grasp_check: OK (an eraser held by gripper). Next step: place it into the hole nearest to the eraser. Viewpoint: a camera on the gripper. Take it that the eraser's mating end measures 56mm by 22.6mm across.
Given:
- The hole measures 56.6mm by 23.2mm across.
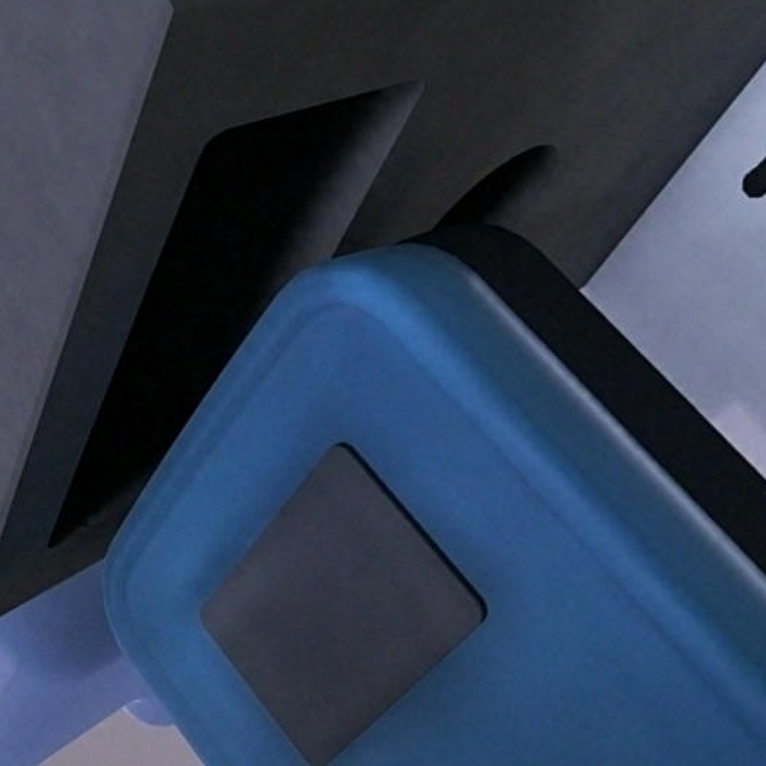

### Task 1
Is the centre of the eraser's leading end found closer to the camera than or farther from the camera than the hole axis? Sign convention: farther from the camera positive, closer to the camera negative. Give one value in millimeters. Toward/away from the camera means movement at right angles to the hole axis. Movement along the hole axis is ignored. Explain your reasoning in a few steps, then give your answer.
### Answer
Leading end at (258, 392), hole at (215, 340)
Gap along the axis ≈ 2.6 mm
Pushed straight in, it lands at (242, 373)
Its miss has a component of 42.7 px farther from the camera
Scale that way ≈ 3.66 px/mm
Offset = 42.7 / 3.66 = 11.7 mm
So: 11.7
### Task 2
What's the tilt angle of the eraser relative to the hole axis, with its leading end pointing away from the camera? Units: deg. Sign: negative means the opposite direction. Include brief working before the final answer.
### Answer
If it were straight, the eraser would be seen about 72° from end-on
It's seen about 74° from end-on
Its tail end leans 74 - 72 = 2° farther from the camera, so its leading end points closer to the camera
So: -2
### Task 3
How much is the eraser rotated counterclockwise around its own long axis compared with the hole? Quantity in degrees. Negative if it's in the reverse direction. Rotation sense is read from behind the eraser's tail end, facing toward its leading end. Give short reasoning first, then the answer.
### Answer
Across its leading end, its midline runs from (167, 520) to (373, 230)
Matched to the hole, that would run from (192, 506) to (346, 240)
So it's rolled about 9° clockwise
So: -9
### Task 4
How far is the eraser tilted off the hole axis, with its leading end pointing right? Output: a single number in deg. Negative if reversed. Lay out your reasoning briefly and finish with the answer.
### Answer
Leading end at (258, 392)
30 mm back along its center line: (463, 637)
If it were straight, that would be at (461, 638)
The difference has a component of 2.8 px right
At about 11.22 px/mm, that's 2.8 / 11.22 = 0.2 mm
Its tail end leans asin(0.2 / 30) = 0° that way
So: 0
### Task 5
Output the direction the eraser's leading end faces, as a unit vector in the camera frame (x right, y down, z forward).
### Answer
[-0.64, -0.71, 0.28]
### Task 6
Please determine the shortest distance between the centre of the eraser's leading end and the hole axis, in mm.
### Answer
11.7 mm
